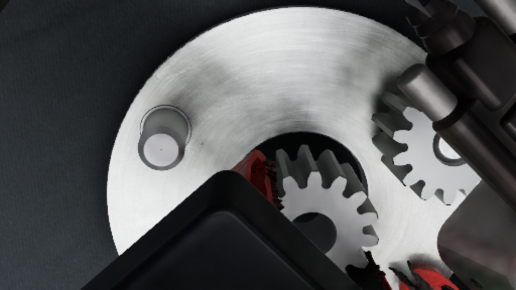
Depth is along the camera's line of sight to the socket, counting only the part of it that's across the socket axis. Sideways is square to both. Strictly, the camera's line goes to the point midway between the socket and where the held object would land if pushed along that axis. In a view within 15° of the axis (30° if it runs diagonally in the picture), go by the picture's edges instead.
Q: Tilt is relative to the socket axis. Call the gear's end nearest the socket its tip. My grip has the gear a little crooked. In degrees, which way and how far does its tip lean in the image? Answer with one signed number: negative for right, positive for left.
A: -2°

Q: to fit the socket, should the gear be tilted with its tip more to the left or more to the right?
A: left

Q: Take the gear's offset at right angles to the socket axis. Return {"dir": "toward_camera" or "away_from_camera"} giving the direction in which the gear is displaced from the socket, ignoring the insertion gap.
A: {"dir": "toward_camera"}

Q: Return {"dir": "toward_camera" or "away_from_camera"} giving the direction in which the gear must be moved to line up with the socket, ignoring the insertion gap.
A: {"dir": "away_from_camera"}
